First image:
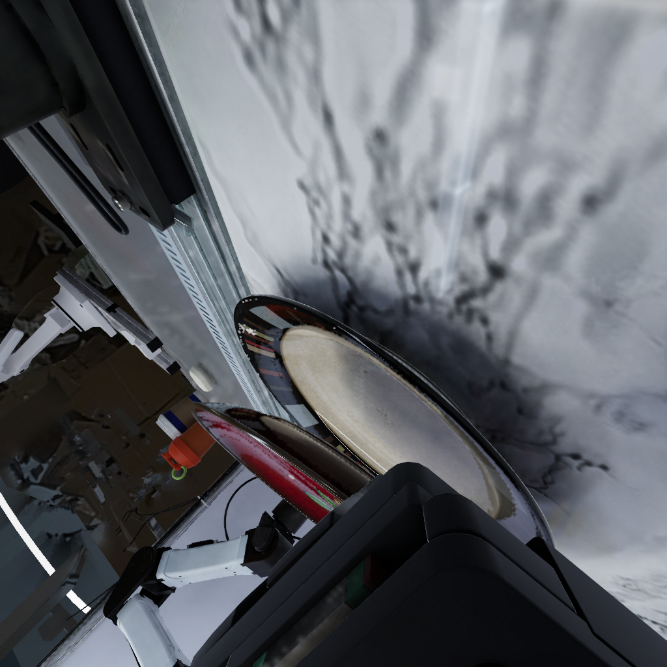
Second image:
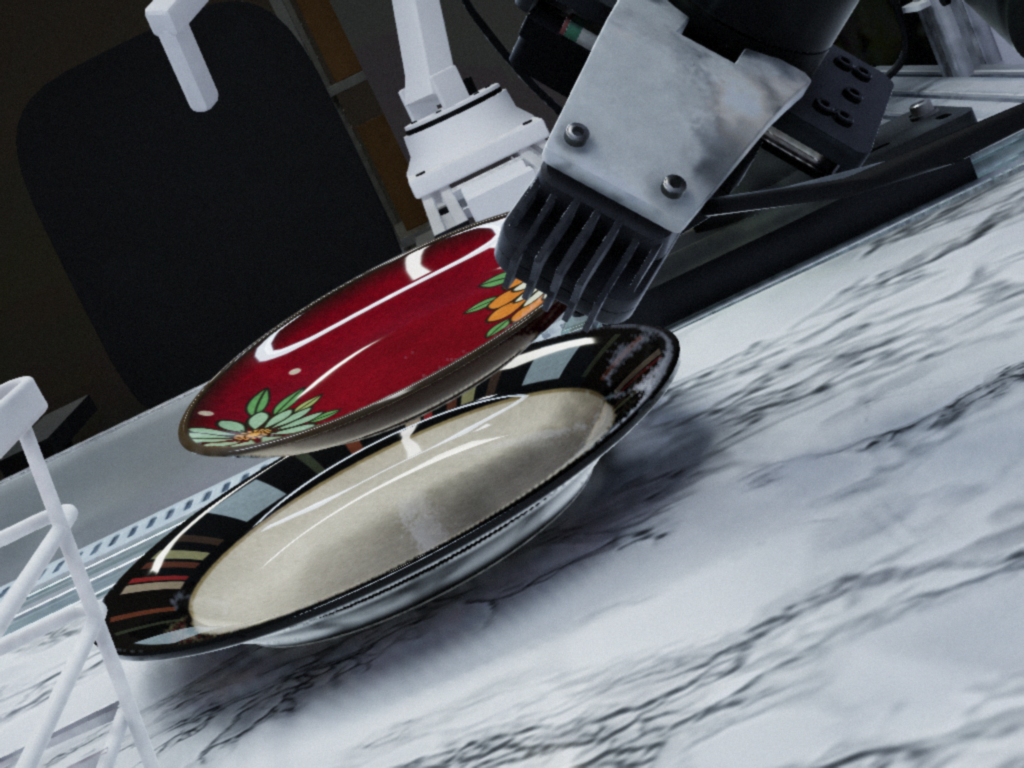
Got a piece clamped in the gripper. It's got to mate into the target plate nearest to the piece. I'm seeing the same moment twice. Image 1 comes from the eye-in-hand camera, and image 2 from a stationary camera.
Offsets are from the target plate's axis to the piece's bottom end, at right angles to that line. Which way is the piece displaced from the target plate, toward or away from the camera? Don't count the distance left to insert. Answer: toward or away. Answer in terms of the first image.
toward

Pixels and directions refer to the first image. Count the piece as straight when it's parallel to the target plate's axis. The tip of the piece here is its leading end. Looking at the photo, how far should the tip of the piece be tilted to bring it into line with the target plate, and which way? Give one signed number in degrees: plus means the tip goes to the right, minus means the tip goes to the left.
6°

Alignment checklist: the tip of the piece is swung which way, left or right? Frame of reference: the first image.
left

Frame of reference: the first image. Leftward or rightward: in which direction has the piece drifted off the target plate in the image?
Rightward

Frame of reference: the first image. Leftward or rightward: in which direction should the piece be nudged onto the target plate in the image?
Leftward
